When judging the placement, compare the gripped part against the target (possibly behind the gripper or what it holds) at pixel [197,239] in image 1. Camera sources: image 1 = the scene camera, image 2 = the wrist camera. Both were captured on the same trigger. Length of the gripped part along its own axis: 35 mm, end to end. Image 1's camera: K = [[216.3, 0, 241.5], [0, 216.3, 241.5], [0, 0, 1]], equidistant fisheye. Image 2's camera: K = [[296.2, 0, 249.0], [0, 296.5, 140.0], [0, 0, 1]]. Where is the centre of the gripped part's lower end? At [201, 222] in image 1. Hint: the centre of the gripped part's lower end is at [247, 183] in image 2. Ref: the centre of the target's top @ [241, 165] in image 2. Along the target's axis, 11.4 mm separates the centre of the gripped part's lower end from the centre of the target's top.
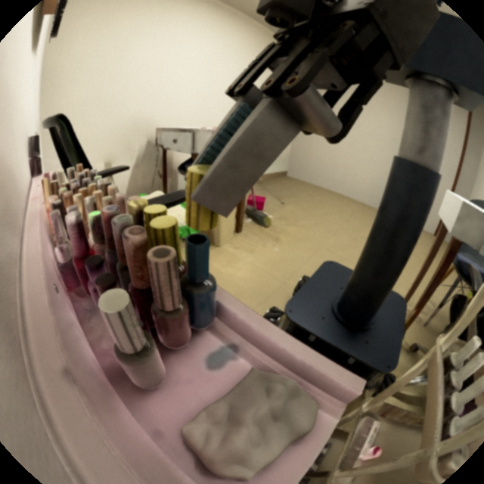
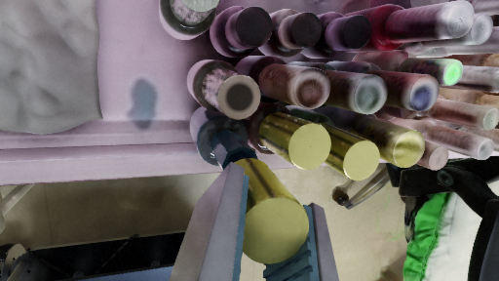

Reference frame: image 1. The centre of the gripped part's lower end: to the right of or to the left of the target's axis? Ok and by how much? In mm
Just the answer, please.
3 mm right
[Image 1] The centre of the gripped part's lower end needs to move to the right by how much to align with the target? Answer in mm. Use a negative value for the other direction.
-3
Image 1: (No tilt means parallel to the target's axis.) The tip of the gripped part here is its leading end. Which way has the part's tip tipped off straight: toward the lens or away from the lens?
Away from the lens, by 4°.
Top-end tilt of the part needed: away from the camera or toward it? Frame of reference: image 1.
The top end needs tilting 4° away from the camera.
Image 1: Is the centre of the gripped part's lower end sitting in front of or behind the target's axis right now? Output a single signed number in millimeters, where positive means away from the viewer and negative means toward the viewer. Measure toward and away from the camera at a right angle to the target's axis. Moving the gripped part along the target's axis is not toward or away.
2
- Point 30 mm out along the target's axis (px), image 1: [197, 195]
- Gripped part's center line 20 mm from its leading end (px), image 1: [203, 193]
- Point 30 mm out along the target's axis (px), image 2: [264, 196]
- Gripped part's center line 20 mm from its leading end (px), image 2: [260, 207]
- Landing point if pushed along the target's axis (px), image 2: [240, 173]
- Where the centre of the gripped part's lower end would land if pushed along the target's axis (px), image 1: [201, 237]
